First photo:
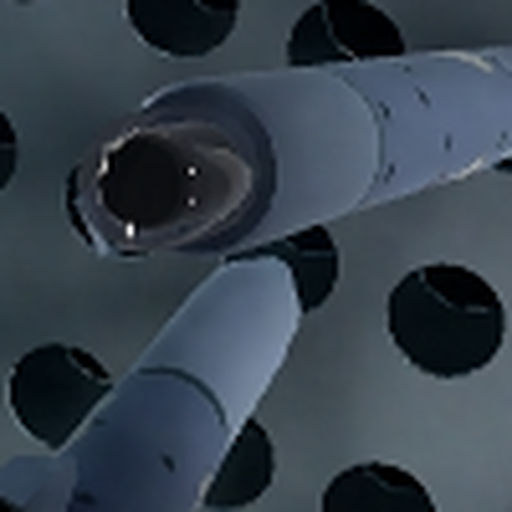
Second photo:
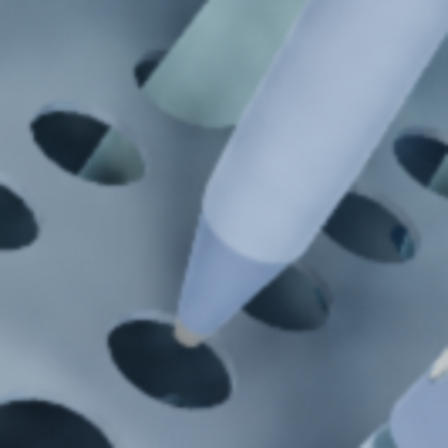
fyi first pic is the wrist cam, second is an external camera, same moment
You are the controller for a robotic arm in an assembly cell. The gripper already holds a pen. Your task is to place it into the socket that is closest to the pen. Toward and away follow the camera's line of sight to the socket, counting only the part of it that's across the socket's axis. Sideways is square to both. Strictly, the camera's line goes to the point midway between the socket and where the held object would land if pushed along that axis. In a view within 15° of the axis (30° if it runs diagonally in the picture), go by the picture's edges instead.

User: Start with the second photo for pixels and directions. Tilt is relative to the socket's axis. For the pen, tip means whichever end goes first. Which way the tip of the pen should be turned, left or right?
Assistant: It should be turned to the right.
